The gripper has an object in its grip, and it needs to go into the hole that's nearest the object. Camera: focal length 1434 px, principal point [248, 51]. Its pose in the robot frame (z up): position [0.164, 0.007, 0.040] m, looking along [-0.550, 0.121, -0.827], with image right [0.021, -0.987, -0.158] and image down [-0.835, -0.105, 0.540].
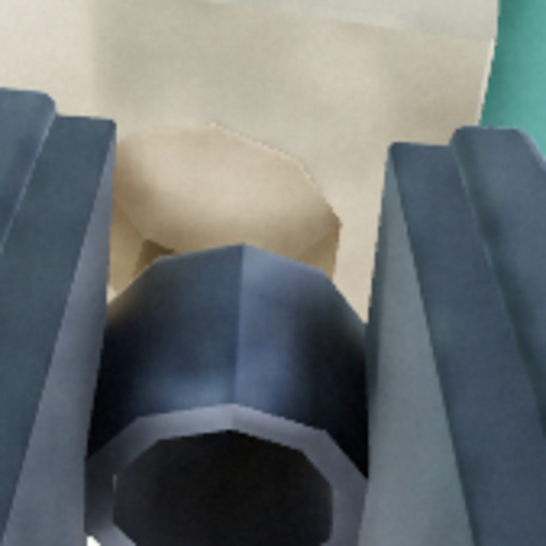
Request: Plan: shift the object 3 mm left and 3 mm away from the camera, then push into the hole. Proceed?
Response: Not yet. Swing the object's back end 7.3° left, pivoting on its leading end. Then make that move, and guide it straight in.

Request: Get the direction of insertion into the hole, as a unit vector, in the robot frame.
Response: [0.00, 0.00, -1.00]

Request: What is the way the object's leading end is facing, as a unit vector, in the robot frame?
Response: [0.02, 0.13, -0.99]

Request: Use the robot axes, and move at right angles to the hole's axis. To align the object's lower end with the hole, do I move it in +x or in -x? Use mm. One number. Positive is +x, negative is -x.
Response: -2
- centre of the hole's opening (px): [206, 234]
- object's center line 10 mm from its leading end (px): [224, 494]
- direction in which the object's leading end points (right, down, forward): [0.03, -0.56, 0.83]
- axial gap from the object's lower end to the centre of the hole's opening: 12 mm
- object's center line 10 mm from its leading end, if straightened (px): [198, 490]
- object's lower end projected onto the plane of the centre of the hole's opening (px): [264, 210]
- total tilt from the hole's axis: 7.3°
